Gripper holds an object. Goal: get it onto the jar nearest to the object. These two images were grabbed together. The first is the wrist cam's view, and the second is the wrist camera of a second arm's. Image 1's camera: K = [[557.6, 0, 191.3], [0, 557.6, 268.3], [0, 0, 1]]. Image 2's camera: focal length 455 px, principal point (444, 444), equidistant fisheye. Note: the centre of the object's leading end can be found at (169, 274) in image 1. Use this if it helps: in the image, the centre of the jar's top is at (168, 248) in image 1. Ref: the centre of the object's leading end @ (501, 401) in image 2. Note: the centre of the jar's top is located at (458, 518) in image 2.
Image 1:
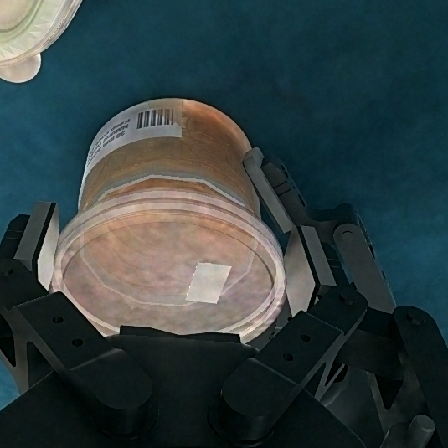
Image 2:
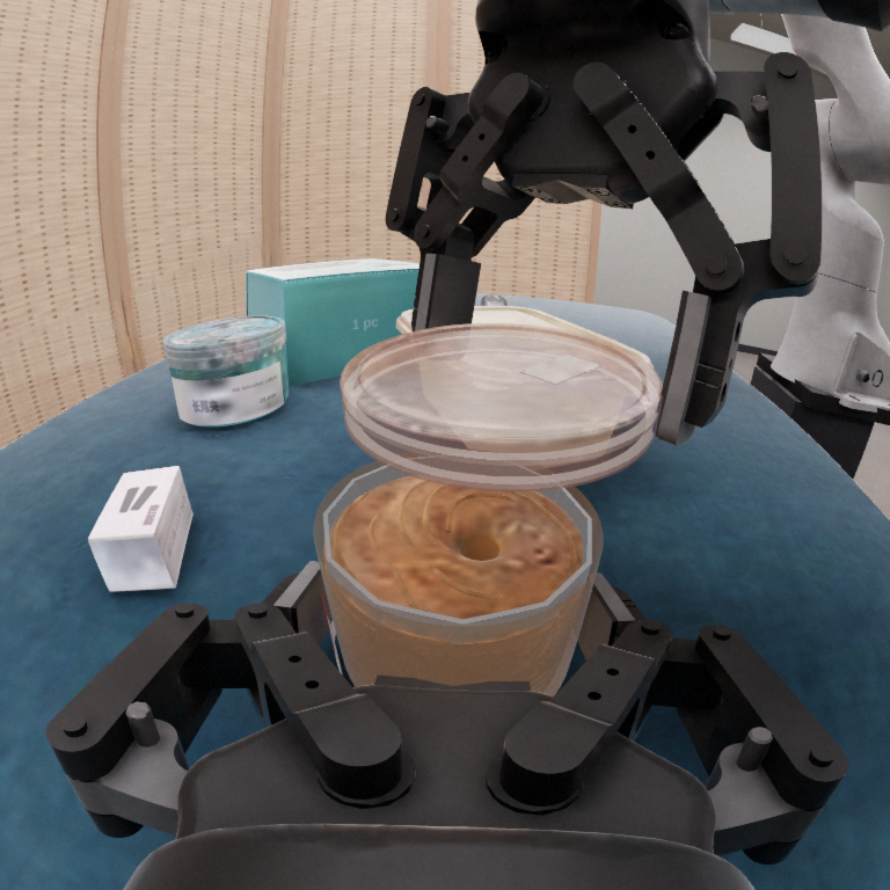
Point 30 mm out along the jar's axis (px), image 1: (167, 299)
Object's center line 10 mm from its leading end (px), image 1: (168, 294)
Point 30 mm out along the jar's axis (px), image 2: (463, 422)
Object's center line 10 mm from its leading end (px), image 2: (502, 367)
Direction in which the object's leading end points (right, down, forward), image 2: [0.03, 0.87, 0.49]
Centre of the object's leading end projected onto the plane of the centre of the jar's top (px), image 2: (493, 495)
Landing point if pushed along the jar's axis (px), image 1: (170, 220)

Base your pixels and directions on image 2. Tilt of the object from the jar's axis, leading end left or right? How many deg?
Right, 3°

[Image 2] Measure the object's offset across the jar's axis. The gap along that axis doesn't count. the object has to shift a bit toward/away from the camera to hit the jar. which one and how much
toward, 13 mm

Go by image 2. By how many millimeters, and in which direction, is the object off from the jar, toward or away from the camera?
13 mm away from the camera

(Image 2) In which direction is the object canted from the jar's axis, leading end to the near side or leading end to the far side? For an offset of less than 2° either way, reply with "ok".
Far side

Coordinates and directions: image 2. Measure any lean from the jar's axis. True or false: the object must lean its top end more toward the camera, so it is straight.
False

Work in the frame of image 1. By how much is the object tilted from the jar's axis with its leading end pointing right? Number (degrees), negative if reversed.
1
